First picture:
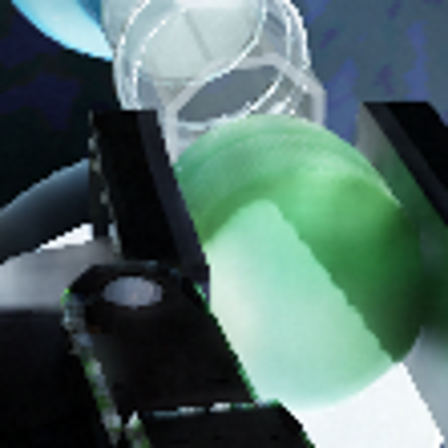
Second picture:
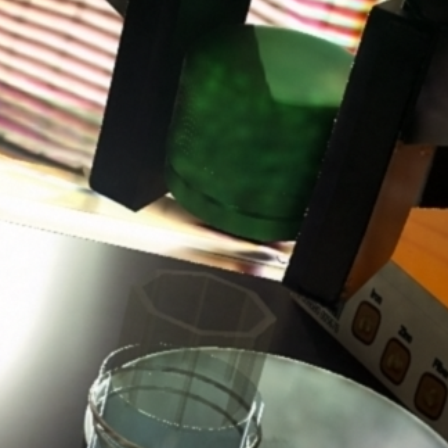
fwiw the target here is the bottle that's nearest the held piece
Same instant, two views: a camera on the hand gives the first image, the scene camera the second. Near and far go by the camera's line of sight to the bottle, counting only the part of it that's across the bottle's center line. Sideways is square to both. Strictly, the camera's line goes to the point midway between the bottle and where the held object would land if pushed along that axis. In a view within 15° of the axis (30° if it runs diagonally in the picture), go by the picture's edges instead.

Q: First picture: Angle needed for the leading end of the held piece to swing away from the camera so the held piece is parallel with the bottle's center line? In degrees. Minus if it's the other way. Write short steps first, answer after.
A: If it were straight, the held piece would be seen about 37° from end-on
It's seen about 24° from end-on
Its tail end leans 37 - 24 = 13° nearer to the camera, so its leading end points further from the camera
Answer: -13
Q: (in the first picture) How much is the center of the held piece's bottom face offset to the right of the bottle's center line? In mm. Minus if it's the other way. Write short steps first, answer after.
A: Leading end at (265, 225), bottle at (245, 129)
Gap along the axis ≈ 18.0 mm
Pushed straight on, it lands at (224, 140)
Its miss has a component of 23.5 px to the left
Scale that way ≈ 8.41 px/mm
Offset = 23.5 / 8.41 = 2.8 mm
Answer: -2.8
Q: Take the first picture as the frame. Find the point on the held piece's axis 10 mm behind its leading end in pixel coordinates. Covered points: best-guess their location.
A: (285, 261)
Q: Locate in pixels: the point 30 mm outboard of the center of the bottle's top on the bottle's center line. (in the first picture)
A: (322, 279)
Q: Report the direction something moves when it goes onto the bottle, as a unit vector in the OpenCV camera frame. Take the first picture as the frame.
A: [-0.10, -0.36, 0.93]
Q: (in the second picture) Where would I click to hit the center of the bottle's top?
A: (204, 301)
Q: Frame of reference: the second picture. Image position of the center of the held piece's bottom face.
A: (254, 187)
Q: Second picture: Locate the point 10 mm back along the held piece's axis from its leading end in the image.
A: (270, 123)
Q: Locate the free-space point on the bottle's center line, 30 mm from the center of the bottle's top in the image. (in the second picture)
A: (256, 97)
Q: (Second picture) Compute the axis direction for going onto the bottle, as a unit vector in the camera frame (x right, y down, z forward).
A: [-0.21, 0.92, 0.32]
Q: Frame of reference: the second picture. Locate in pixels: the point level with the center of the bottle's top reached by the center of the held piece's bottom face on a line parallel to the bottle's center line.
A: (223, 305)
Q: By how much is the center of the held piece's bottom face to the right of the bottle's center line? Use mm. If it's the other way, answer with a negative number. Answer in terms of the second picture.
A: 2.8
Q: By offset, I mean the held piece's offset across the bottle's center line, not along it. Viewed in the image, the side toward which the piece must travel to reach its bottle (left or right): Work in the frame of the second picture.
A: Left
